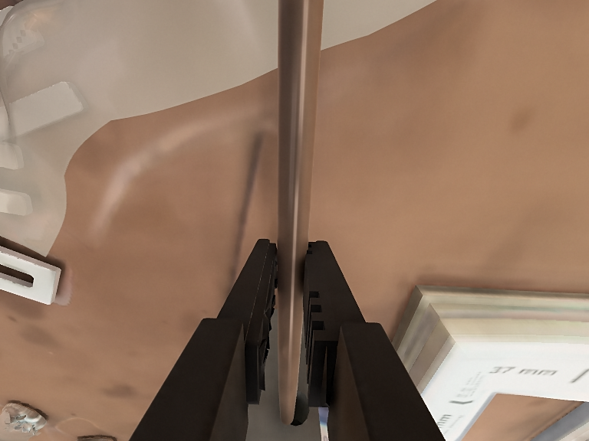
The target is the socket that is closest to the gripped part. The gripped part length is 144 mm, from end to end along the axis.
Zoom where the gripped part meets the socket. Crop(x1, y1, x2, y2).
crop(240, 341, 340, 441)
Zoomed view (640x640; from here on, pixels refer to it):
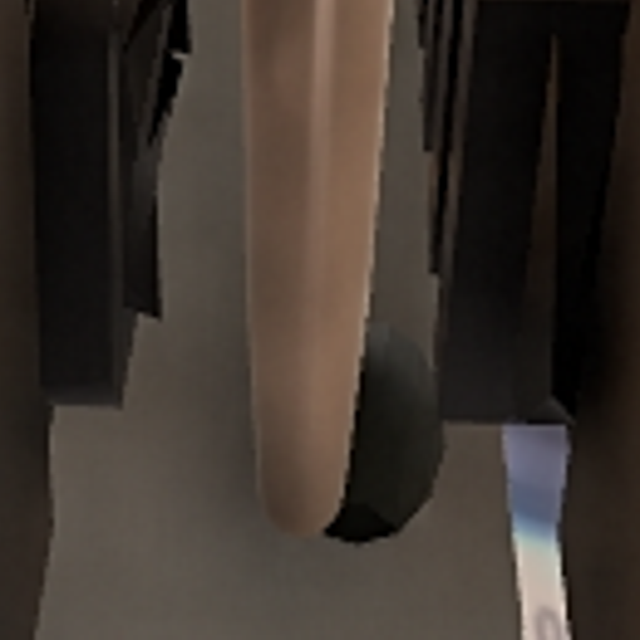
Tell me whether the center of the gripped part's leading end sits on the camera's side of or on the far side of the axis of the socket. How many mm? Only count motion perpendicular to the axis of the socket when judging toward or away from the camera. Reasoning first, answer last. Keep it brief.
Leading end at (300, 496), socket at (350, 420)
Gap along the axis ≈ 2.2 mm
Pushed straight in, it lands at (299, 511)
Its miss has a component of 96.7 px towards the camera
Scale that way ≈ 18.32 px/mm
Offset = 96.7 / 18.32 = 5.3 mm
Answer: Camera's side, 5.3 mm
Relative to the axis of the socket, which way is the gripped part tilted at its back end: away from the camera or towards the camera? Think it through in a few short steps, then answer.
Leading end at (300, 496)
30 mm back along its center line: (310, 173)
If it were straight, that would be at (317, 253)
The difference has a component of 81.3 px away from the camera
At about 19.13 px/mm, that's 81.3 / 19.13 = 4.2 mm
Its back end leans asin(4.2 / 30) = 8° that way, so its leading end points towards the camera
Answer: Away
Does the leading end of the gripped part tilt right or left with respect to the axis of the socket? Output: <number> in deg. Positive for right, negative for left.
2
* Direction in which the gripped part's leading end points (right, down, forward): [-0.03, 0.94, 0.34]
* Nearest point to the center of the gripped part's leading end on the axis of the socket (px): (352, 405)
